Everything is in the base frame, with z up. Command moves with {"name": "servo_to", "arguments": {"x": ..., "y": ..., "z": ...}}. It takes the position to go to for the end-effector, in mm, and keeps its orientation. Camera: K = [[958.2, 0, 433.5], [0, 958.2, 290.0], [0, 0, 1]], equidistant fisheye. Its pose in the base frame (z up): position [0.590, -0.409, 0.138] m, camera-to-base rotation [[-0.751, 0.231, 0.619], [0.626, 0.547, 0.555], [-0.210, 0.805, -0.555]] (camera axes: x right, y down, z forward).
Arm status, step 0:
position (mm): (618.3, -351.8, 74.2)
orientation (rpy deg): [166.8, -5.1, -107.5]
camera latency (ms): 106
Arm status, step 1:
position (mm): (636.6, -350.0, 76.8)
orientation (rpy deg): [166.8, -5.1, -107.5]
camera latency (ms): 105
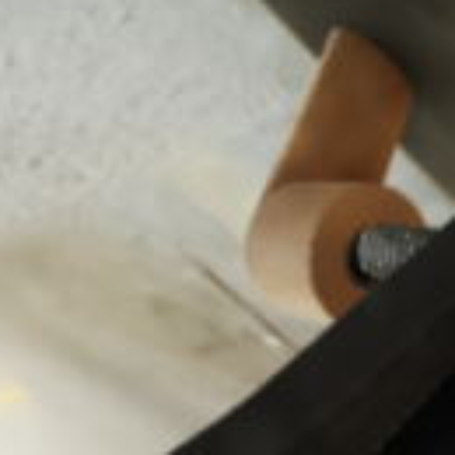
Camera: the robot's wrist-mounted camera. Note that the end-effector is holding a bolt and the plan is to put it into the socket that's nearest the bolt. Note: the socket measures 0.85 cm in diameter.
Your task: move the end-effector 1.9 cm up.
{"name": "servo_to", "arguments": {"x": 636.6, "y": -350.0, "z": 95.8}}

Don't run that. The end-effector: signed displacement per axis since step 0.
(18.3, 1.8, 2.6)

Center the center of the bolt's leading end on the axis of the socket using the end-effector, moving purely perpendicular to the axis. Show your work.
Now at (636.6, -350.0, 76.8)
Move by (-3.9, 20.9, -9.0)
x: 636.6 - 3.9 = 632.7
y: -350.0 + 20.9 = -329.1
z: 76.8 - 9.0 = 67.8
=> {"name": "servo_to", "arguments": {"x": 632.7, "y": -329.1, "z": 67.8}}
